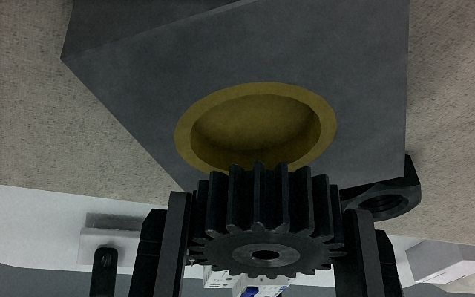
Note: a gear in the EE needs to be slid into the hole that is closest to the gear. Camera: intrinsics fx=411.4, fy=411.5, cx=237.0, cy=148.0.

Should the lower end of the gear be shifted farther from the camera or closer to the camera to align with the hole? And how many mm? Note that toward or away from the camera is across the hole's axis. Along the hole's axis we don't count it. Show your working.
Leading end at (265, 199), hole at (255, 138)
Gap along the axis ≈ 27.6 mm
Pushed straight in, it lands at (257, 134)
Its miss has a component of 3.2 px closer to the camera
Scale that way ≈ 1.52 px/mm
Offset = 3.2 / 1.52 = 2.1 mm
So: 2.1 mm farther
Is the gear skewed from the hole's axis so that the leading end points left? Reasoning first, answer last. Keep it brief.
Leading end at (265, 199)
20 mm back along its center line: (265, 255)
If it were straight, that would be at (272, 255)
The difference has a component of 7.0 px left
At about 3.15 px/mm, that's 7.0 / 3.15 = 2.2 mm
Its rear end leans asin(2.2 / 20) = 6° that way, so its leading end points right
So: no
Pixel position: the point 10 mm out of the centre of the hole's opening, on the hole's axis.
(258, 160)
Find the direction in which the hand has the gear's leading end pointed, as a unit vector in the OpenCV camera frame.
[0.04, -0.83, 0.56]
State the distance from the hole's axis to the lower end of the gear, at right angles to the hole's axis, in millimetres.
2.4
